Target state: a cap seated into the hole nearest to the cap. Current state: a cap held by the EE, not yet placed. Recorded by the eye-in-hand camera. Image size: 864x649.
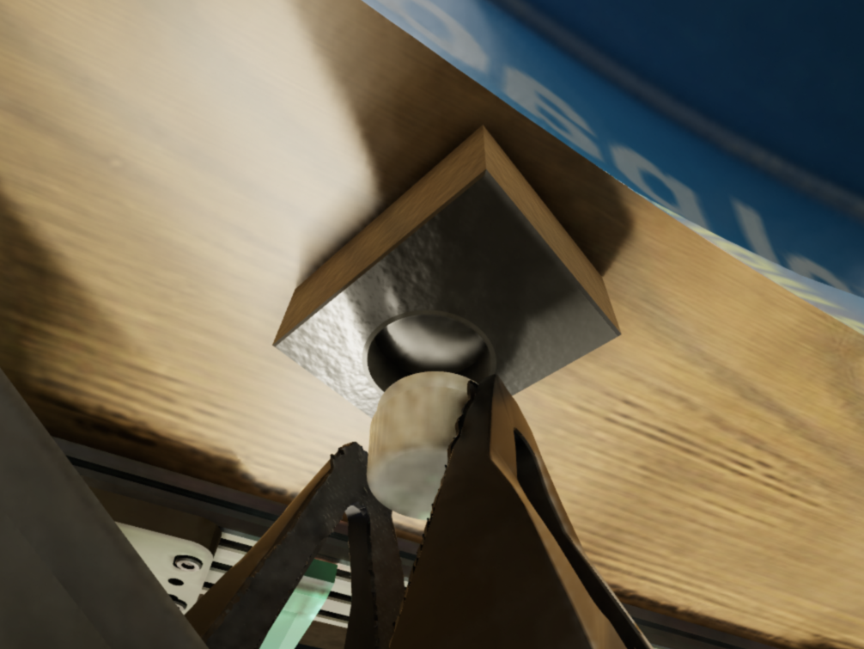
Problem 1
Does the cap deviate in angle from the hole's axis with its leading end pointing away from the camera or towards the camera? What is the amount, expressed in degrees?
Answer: 0 deg
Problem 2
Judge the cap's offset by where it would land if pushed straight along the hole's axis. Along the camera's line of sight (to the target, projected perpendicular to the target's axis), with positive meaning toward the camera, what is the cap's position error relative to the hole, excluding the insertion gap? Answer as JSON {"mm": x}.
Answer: {"mm": -5}
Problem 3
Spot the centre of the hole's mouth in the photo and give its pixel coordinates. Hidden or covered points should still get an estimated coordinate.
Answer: x=429, y=364
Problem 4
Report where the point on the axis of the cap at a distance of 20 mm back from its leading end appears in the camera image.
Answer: x=433, y=481
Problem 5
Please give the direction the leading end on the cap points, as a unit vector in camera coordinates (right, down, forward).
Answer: [0.03, -0.68, 0.73]
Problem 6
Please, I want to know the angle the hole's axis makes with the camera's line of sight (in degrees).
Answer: 41 deg
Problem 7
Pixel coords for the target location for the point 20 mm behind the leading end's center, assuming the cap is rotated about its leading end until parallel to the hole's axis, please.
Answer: x=433, y=481
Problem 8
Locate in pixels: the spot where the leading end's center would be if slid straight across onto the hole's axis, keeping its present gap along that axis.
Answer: x=426, y=399
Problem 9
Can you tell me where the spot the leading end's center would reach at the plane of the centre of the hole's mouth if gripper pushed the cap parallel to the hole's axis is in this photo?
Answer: x=438, y=379
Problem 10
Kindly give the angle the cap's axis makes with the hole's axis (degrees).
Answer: 1 deg
